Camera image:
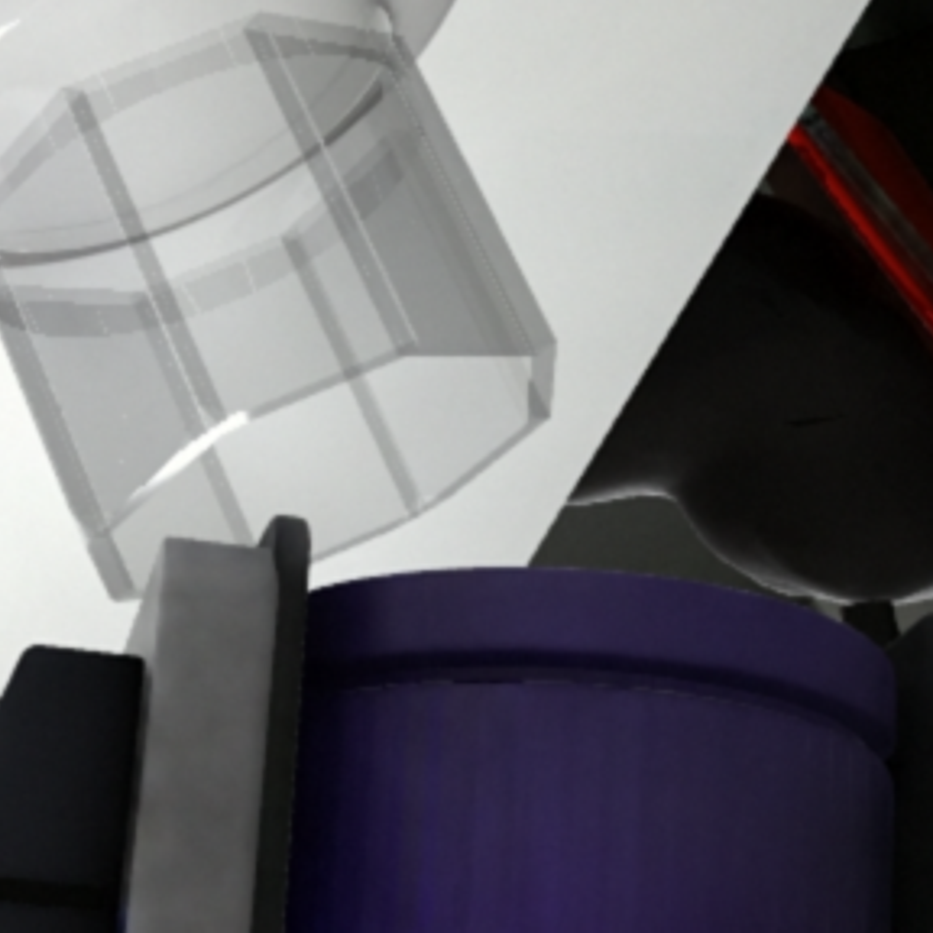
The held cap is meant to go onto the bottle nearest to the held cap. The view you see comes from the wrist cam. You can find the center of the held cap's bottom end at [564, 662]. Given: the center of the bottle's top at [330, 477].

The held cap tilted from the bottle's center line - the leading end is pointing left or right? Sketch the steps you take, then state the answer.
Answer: Leading end at [564, 662]
10 mm back along its center line: [555, 868]
If it were straight, that would be at [654, 849]
The difference has a component of 97.2 px left
At about 21.14 px/mm, that's 97.2 / 21.14 = 4.6 mm
Its back end leans asin(4.6 / 10) = 27° that way, so its leading end points right
Final answer: right
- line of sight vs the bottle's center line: 70 degrees
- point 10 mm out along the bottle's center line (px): [410, 651]
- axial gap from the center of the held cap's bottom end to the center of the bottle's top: 13.7 mm
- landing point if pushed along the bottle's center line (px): [449, 425]
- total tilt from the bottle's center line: 28 degrees
